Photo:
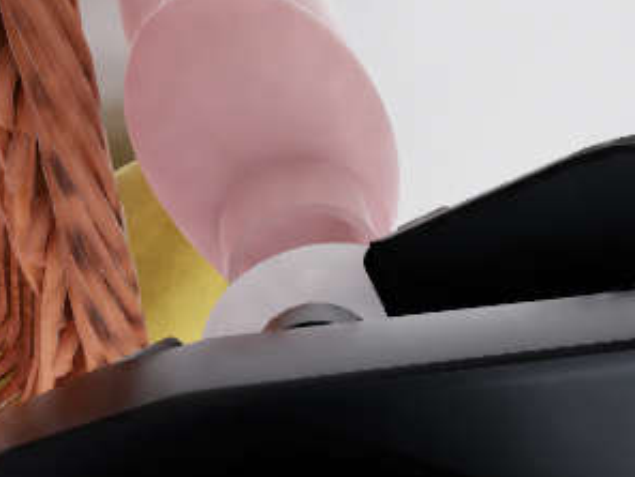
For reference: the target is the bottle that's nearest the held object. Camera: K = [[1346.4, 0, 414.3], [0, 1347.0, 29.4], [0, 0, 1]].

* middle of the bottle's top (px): (304, 265)
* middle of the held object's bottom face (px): (324, 342)
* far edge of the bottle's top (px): (319, 322)
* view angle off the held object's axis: 39.4 degrees
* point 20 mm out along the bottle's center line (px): (333, 379)
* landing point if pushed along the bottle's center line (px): (304, 261)
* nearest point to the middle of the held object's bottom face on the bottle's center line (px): (325, 346)
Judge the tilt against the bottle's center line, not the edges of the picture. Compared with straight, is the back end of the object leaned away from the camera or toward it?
Toward the camera
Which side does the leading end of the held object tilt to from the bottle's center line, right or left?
right
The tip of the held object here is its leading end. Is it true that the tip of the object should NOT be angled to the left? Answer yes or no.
no
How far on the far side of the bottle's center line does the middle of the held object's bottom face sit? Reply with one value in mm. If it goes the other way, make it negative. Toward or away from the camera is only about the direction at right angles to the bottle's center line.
-0.6
